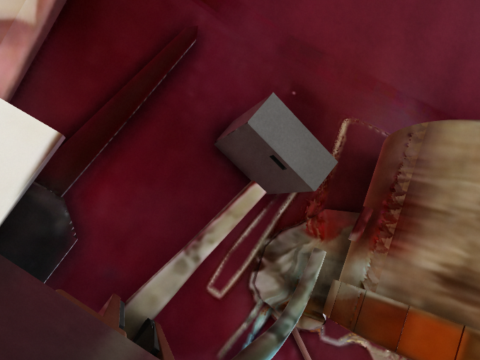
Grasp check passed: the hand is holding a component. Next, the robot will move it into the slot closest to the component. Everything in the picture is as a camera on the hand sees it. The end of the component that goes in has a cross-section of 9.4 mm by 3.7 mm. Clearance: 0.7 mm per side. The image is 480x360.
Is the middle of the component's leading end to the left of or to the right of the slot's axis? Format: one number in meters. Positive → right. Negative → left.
0.0002
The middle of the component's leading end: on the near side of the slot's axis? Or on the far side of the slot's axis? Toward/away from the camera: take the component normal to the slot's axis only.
near side
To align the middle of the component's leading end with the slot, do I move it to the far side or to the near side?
far side
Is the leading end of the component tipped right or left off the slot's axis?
right
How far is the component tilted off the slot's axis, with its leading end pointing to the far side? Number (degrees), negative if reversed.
-15
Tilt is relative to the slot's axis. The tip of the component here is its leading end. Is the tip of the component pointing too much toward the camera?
Yes
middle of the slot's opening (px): (278, 162)
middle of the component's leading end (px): (259, 185)
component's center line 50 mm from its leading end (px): (191, 258)
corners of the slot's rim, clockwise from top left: (269, 156), (273, 154), (287, 169), (282, 170)
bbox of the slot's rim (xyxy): [269, 154, 287, 170]
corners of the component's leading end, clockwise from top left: (252, 179), (254, 180), (266, 192), (264, 191)
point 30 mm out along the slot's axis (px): (242, 205)
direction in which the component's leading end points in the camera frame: [0.68, -0.73, -0.08]
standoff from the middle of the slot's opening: 0.0187 m
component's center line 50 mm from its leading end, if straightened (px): (194, 265)
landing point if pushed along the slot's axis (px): (282, 158)
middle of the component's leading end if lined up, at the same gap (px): (256, 189)
